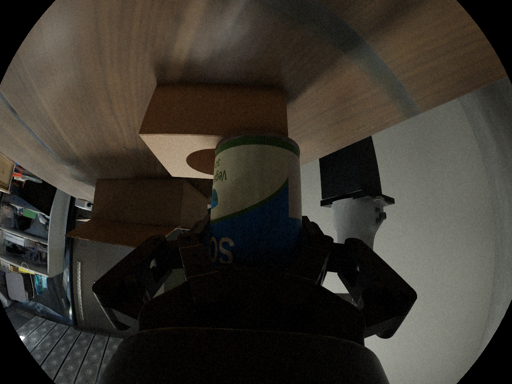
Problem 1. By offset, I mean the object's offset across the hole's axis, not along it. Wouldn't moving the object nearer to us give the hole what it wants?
No
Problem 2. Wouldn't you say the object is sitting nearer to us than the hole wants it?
Yes
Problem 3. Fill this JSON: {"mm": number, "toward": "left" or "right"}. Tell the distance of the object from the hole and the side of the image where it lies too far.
{"mm": 30.3, "toward": "right"}
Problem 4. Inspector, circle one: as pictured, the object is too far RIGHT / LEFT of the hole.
Right
